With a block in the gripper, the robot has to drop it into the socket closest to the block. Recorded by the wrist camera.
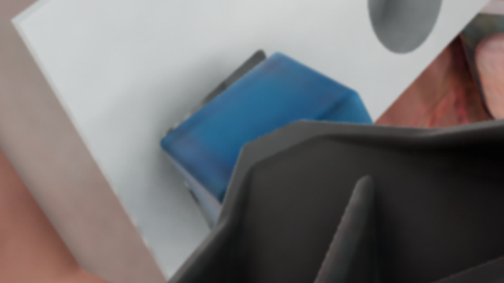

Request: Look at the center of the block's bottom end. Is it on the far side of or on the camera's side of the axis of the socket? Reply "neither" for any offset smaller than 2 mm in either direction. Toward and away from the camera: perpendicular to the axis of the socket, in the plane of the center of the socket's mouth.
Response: camera's side

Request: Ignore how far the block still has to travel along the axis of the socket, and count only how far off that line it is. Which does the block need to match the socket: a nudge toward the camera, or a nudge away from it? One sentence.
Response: It needs a nudge away from the camera.

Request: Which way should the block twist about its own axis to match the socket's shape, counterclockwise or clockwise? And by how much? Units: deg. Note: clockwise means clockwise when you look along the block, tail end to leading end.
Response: 6 deg clockwise

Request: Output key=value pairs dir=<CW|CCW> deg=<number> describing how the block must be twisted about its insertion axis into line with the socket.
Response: dir=CW deg=6

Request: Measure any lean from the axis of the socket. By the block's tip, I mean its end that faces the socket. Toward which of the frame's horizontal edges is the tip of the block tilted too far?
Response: Toward the top edge

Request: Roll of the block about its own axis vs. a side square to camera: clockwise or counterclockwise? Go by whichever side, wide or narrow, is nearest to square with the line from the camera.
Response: clockwise

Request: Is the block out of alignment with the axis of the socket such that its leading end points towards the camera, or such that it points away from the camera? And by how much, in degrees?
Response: 15 deg away

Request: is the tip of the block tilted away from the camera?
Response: yes

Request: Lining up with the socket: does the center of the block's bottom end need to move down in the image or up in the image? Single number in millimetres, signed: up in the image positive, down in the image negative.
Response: -1

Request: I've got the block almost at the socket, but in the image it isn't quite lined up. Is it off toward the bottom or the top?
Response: top

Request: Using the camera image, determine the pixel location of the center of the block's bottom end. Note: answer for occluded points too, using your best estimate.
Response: (252, 149)

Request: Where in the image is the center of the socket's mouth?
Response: (241, 149)

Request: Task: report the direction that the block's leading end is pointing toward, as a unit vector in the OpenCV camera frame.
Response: [-0.47, -0.37, 0.80]

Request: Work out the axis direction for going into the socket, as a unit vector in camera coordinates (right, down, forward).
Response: [-0.72, -0.21, 0.66]

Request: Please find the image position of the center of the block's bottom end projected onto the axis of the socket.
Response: (260, 154)

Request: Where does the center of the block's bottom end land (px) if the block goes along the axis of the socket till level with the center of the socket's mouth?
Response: (233, 144)
